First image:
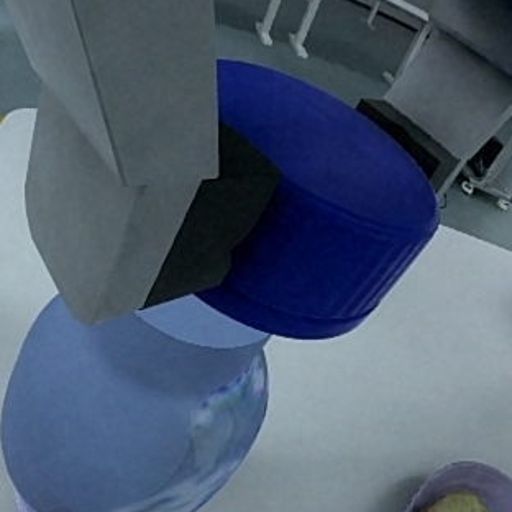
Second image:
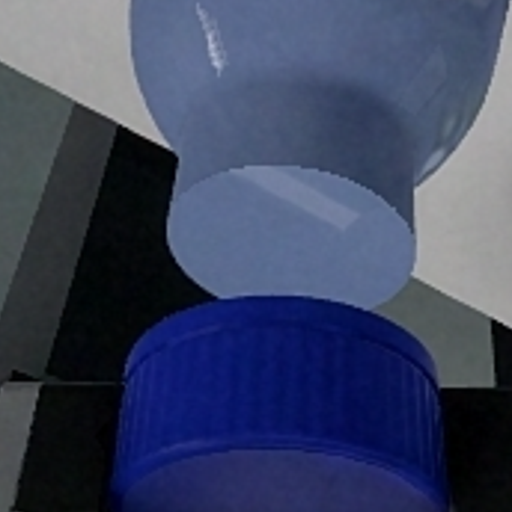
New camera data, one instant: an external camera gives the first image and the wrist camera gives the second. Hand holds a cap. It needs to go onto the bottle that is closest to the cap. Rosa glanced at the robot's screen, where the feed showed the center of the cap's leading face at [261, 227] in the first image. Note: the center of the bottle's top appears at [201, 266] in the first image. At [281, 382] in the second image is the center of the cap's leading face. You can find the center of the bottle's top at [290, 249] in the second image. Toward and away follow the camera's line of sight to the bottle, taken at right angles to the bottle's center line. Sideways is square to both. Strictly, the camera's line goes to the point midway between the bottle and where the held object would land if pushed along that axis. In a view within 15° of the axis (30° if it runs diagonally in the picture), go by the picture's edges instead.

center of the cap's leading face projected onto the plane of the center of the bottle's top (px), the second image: [291, 278]
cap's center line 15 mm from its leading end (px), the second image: [277, 498]
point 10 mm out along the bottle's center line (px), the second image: [283, 311]
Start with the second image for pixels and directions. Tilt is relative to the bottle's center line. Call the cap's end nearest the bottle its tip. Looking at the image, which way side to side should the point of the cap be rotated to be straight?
Right
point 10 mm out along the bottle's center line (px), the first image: [220, 226]
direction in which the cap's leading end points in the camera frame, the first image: [-0.28, 0.71, 0.65]
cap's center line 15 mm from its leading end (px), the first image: [309, 144]
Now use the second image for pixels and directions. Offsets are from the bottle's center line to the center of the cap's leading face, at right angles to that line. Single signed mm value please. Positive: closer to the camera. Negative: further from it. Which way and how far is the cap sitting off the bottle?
-6.7
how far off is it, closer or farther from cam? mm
farther, 6.7 mm
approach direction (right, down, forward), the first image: [-0.23, 0.69, 0.69]
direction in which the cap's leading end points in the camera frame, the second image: [0.03, -0.65, 0.76]
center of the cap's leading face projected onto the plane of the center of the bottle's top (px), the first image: [224, 294]
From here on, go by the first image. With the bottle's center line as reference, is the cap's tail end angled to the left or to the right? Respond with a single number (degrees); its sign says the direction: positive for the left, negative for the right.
-2
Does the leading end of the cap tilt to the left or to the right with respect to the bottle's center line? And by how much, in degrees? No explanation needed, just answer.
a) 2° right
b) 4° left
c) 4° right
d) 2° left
d
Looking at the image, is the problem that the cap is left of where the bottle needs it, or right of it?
It's right of it.
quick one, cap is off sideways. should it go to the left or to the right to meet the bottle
to the left
